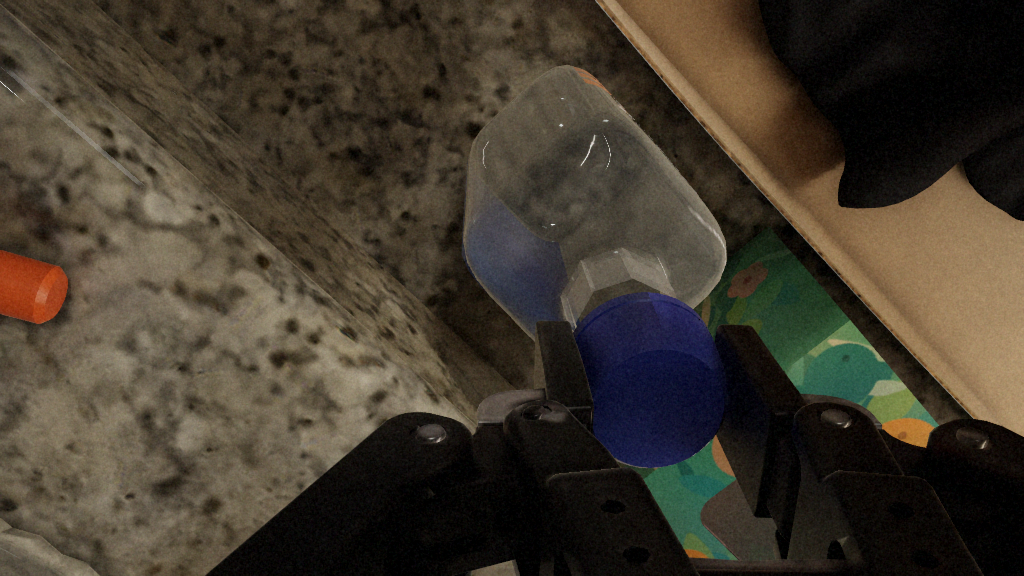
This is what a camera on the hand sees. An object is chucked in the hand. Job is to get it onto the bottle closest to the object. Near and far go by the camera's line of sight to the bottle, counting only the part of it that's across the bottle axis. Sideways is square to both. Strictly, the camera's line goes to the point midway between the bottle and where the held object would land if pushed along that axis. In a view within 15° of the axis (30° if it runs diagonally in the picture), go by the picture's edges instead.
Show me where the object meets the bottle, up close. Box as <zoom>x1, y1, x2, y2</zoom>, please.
<zoom>500, 230, 770, 500</zoom>
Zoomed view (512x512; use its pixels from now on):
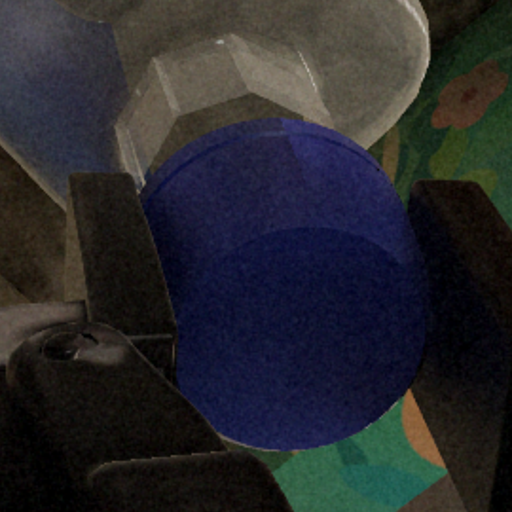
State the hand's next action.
Shift the object 4 mm towards the camera. Then push it straight on.
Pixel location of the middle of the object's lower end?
(261, 247)
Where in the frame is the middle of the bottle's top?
(240, 185)
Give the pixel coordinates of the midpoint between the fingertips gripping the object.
(265, 262)
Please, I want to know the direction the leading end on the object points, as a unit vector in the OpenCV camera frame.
[-0.03, -0.35, 0.94]
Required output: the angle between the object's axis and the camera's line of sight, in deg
27.6
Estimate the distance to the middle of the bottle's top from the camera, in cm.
18.3 cm
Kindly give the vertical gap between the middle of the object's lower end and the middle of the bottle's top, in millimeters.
9
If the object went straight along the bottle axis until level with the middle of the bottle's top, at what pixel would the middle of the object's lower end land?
(247, 213)
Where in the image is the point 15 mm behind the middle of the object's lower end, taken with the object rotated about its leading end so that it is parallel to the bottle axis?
(287, 311)
